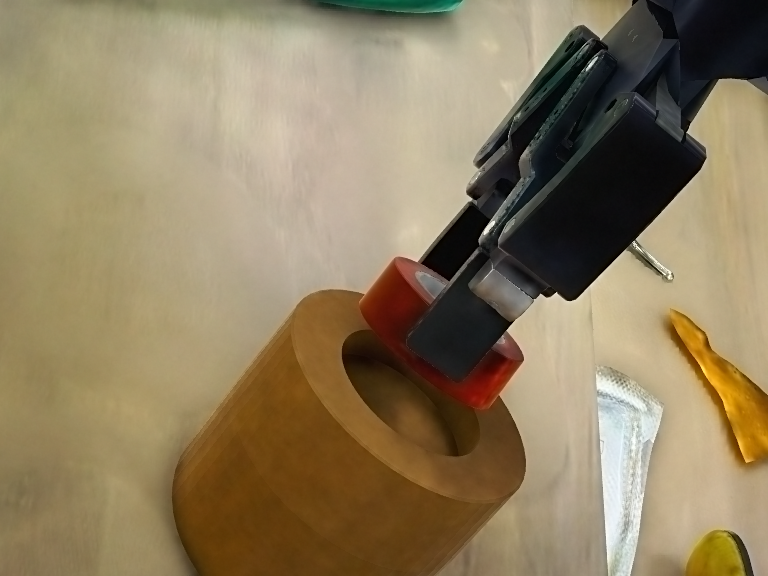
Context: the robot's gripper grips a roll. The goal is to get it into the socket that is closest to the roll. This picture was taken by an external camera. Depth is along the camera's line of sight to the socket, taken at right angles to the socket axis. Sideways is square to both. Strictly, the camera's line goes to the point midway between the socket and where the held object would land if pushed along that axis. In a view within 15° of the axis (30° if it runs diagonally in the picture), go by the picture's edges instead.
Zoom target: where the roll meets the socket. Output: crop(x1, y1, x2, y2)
crop(290, 160, 590, 460)
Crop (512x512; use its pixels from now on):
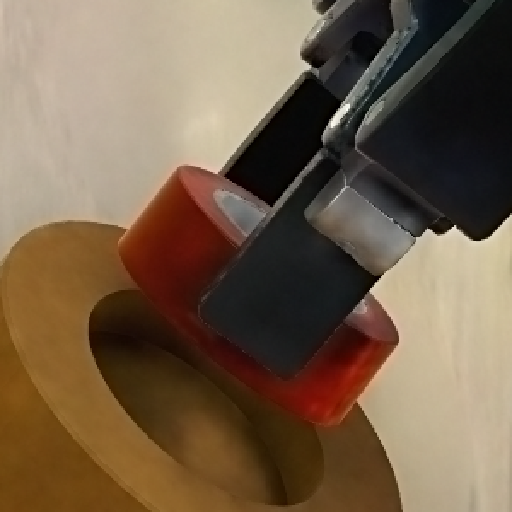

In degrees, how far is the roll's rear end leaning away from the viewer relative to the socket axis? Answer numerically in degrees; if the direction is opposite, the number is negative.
15

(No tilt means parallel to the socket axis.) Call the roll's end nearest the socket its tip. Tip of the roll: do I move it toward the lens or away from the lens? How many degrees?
Away from the lens, 15°

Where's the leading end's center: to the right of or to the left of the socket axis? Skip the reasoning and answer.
left
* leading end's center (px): [227, 332]
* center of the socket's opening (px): [208, 394]
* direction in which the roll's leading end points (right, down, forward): [-0.62, 0.76, 0.20]
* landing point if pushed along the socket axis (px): [196, 369]

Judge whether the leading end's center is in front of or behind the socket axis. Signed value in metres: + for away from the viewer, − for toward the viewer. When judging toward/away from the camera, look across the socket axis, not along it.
0.0044
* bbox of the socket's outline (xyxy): [88, 289, 323, 506]
